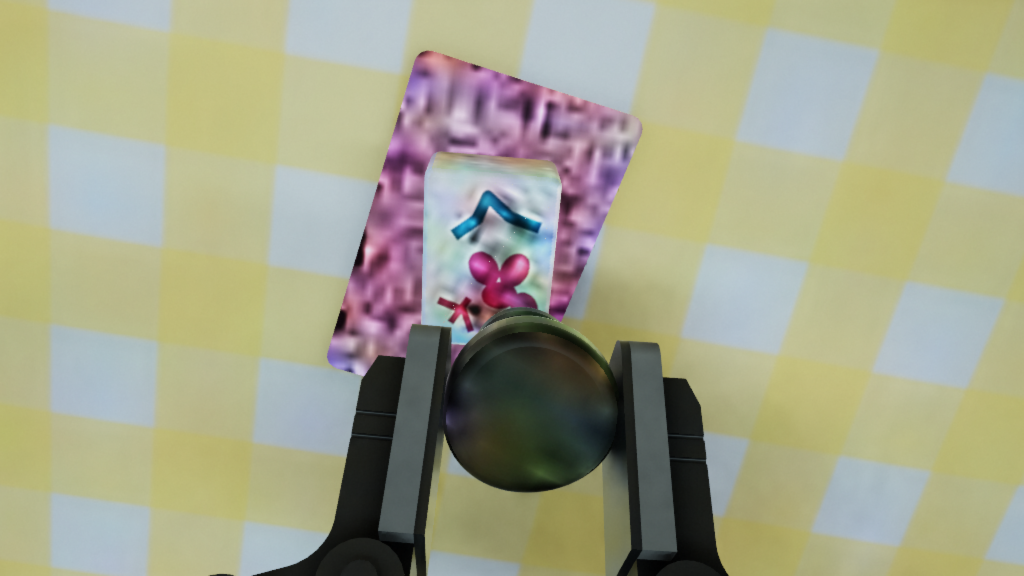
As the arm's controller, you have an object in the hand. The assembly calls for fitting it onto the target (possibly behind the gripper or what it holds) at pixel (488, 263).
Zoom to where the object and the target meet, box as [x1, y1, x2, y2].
[350, 0, 810, 460]
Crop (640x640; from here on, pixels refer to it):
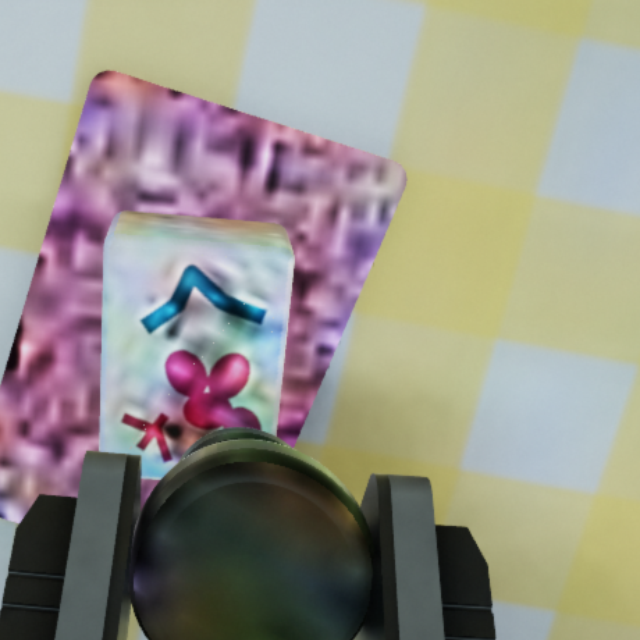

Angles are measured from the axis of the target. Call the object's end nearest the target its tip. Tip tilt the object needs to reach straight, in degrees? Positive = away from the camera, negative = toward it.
-6°

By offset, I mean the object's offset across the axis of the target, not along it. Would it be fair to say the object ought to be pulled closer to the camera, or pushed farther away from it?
pulled

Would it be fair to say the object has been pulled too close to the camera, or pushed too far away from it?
pushed

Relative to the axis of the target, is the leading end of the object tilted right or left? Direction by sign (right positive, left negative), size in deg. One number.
0

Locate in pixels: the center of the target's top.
(192, 366)

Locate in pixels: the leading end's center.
(242, 495)

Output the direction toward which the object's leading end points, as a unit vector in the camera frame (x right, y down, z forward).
[-0.01, -0.25, 0.97]

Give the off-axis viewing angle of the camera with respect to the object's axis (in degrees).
20

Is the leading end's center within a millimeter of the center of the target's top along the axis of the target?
no

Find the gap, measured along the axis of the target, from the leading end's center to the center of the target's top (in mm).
31.5

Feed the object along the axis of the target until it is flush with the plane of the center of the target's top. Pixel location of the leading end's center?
(237, 415)
